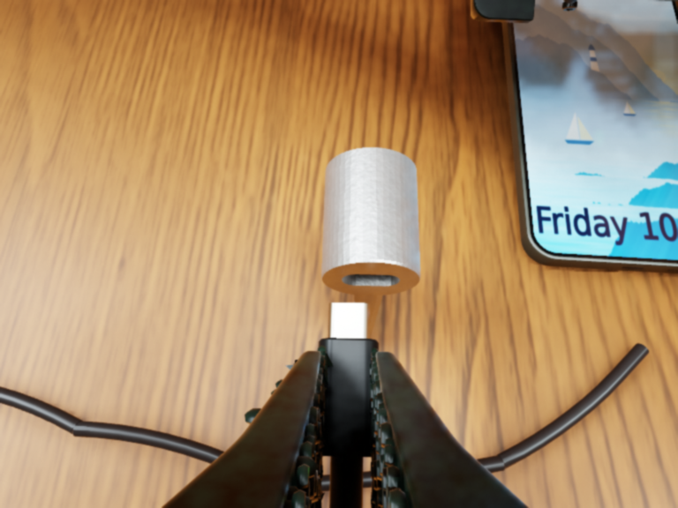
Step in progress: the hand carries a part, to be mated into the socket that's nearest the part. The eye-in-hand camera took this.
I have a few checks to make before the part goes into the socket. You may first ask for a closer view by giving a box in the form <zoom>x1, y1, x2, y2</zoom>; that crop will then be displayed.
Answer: <zoom>220, 158, 570, 508</zoom>
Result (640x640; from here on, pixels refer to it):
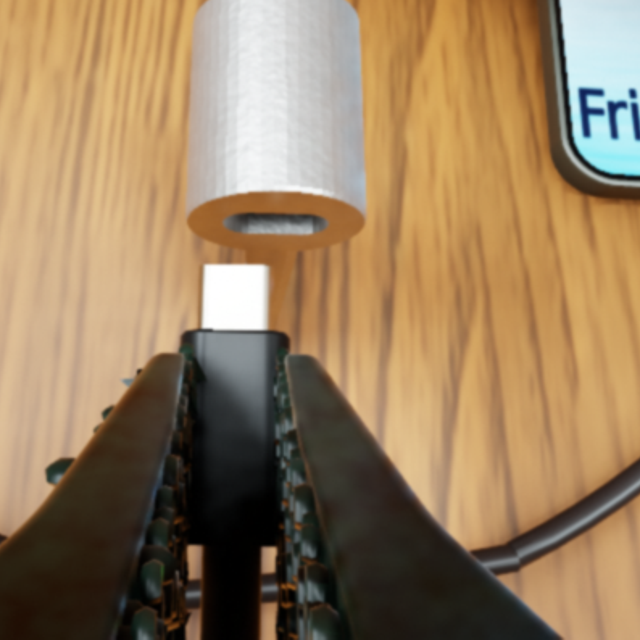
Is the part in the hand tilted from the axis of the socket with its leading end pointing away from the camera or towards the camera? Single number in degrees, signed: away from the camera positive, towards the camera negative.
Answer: -4.0
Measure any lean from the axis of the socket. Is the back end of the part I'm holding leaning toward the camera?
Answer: No.
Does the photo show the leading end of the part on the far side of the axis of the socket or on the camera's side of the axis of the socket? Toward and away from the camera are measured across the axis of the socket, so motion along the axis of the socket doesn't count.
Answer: Camera's side
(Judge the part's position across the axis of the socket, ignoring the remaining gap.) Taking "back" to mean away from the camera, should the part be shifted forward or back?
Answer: back
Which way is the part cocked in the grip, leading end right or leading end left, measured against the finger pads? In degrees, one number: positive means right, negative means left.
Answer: 0.1
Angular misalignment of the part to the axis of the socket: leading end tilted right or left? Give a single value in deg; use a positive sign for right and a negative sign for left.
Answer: 0.0
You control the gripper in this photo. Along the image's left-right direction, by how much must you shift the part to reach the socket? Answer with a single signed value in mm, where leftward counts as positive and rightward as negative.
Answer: -4.5 mm
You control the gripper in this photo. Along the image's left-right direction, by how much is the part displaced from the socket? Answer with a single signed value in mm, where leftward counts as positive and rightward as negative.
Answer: +4.5 mm
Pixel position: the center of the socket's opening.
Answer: [275, 223]
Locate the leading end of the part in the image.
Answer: [236, 266]
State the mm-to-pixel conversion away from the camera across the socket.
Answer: 2.8
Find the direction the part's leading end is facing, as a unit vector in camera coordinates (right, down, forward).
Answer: [0.02, -0.95, 0.32]
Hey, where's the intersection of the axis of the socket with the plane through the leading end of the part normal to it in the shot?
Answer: [275, 285]
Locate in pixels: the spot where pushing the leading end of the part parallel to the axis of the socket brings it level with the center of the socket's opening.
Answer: [237, 201]
